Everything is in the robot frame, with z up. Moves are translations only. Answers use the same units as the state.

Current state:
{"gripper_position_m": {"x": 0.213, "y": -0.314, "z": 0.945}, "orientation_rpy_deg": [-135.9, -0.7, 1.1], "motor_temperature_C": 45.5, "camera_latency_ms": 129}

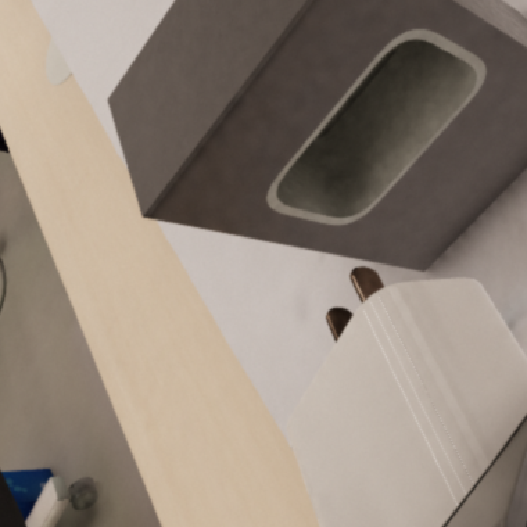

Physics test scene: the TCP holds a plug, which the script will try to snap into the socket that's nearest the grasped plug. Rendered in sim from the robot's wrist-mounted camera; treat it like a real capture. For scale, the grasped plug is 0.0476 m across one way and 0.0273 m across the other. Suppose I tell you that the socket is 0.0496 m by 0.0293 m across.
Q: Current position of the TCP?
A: {"x": 0.213, "y": -0.314, "z": 0.945}
